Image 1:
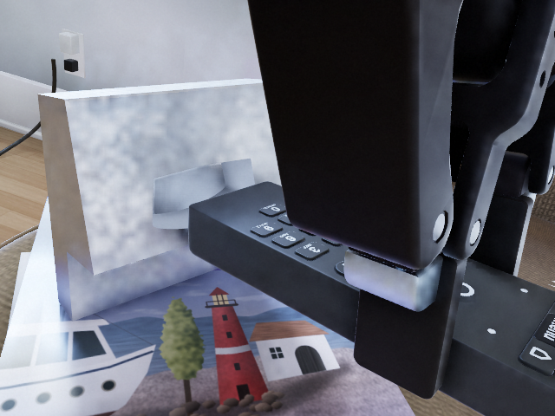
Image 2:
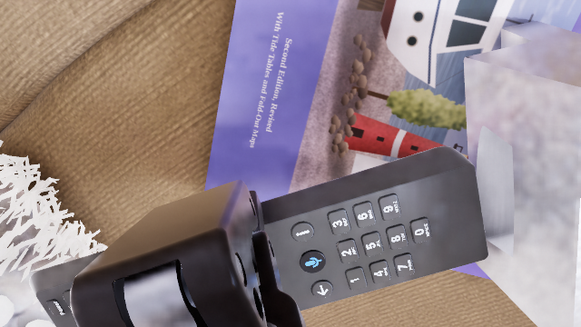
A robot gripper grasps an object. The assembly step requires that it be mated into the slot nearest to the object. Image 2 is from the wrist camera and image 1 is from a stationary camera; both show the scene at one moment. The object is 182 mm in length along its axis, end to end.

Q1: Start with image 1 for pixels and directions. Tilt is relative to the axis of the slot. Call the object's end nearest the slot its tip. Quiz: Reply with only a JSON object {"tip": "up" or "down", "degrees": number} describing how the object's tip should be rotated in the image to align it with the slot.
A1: {"tip": "down", "degrees": 2}
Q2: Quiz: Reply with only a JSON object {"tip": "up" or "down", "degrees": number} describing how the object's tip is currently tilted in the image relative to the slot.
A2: {"tip": "up", "degrees": 2}
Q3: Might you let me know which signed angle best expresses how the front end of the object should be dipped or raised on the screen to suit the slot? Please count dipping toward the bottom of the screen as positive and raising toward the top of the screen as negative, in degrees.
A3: +2°
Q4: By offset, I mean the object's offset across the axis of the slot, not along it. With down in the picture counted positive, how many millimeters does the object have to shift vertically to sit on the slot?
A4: -4.8 mm
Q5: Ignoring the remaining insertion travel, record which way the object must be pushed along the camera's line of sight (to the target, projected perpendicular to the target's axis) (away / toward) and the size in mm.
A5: Toward, 10.7 mm
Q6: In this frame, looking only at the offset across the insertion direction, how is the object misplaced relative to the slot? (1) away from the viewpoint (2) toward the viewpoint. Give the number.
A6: 1
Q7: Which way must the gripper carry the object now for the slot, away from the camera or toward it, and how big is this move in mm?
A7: Toward the camera, 10.7 mm.
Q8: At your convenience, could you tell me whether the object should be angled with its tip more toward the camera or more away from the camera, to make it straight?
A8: Away
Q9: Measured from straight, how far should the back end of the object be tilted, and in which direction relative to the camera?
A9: 8°, toward the camera
